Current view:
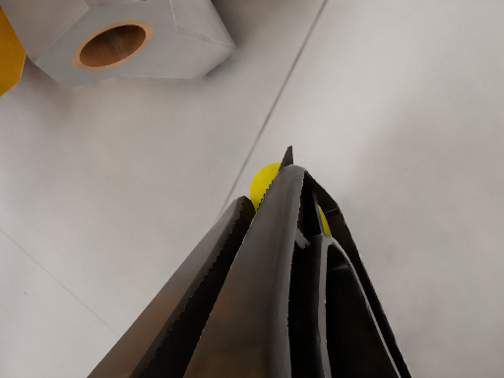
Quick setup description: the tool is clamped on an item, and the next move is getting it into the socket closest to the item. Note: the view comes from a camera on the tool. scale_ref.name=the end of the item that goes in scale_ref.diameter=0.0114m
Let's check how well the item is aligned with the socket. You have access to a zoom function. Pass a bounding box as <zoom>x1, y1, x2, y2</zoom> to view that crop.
<zoom>10, 20, 310, 320</zoom>
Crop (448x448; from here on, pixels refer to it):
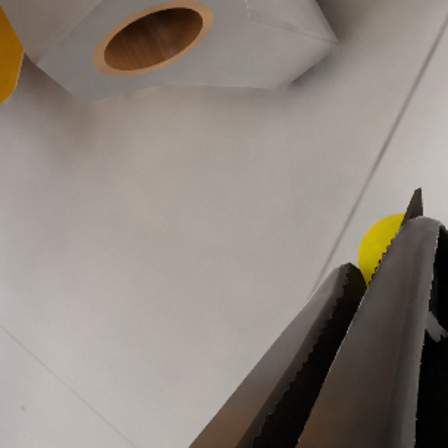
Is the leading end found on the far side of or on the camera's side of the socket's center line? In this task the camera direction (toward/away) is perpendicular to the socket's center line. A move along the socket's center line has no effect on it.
Camera's side
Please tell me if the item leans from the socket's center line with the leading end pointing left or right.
Right
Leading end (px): [385, 216]
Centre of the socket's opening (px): [154, 40]
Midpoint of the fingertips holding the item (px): [407, 273]
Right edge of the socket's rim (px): [201, 15]
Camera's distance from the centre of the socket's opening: 8.0 cm
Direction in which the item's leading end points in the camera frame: [-0.39, -0.92, 0.03]
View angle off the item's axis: 86 degrees
